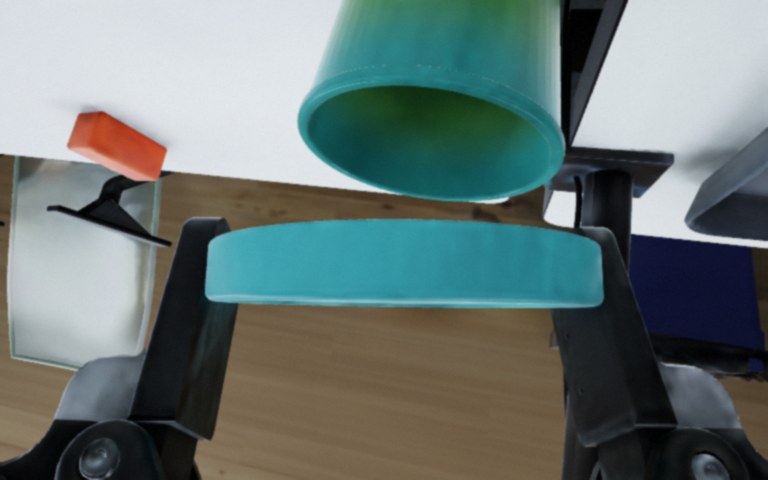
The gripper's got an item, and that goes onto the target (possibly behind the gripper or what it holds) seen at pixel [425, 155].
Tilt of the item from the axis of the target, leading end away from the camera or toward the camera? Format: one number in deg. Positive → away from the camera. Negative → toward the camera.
-5

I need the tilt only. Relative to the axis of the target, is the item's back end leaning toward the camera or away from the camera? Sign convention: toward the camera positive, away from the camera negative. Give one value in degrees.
-5

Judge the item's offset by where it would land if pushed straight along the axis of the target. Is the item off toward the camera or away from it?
toward

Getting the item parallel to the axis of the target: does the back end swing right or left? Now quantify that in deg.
9° left

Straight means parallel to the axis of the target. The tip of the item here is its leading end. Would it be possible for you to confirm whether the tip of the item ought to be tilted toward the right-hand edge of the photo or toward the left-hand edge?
It ought to be tilted toward the right-hand edge.
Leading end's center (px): (401,254)
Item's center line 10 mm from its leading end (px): (400,304)
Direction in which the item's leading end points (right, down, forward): [0.02, -0.99, 0.15]
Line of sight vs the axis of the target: 65°
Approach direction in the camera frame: [0.18, -0.96, 0.24]
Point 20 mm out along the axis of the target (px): (412,230)
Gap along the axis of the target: 31 mm
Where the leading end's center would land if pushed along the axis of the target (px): (425,116)
